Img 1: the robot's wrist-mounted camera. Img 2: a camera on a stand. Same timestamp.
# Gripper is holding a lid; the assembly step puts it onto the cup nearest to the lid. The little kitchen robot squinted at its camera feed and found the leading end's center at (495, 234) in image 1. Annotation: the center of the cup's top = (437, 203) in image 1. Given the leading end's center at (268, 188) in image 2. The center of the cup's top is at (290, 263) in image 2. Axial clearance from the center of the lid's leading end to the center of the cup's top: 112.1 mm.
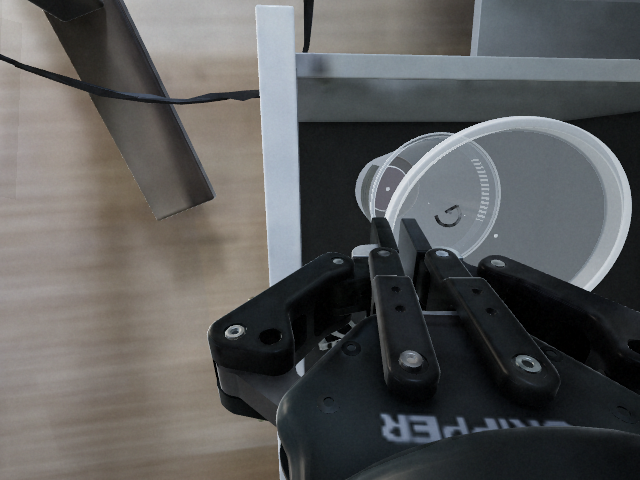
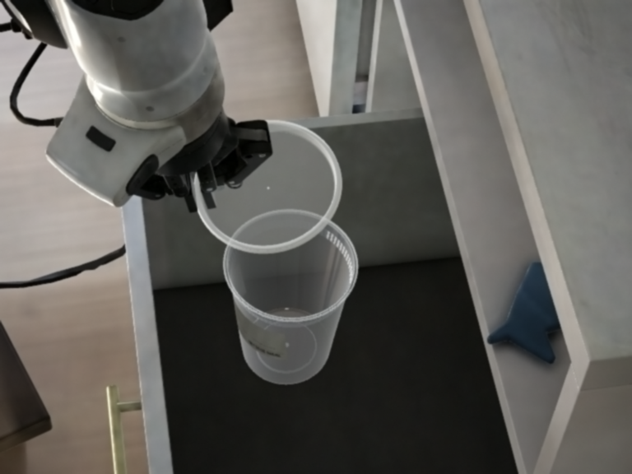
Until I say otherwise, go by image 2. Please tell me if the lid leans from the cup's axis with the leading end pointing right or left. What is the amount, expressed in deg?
7° right
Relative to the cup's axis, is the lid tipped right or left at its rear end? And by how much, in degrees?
7° left
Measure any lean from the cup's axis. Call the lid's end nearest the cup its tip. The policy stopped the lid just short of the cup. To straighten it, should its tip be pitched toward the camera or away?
Its tip should be pitched toward the camera.
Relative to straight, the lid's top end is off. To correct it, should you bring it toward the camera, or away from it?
away
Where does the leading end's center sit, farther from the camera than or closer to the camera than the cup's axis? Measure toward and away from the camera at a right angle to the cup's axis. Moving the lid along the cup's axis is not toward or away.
closer
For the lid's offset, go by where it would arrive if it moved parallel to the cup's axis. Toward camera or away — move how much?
4.7 mm away from the camera.
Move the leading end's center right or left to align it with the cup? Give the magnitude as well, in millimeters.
20.8 mm right
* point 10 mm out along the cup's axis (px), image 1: (442, 205)
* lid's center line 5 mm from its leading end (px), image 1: (499, 238)
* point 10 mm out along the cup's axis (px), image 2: (291, 256)
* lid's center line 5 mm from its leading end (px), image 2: (267, 185)
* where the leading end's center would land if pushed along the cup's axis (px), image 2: (266, 267)
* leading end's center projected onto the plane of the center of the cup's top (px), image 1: (412, 205)
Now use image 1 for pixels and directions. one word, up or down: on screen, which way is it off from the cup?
down
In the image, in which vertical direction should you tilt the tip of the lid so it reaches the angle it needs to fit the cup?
Down
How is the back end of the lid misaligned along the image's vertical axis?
Tilted down
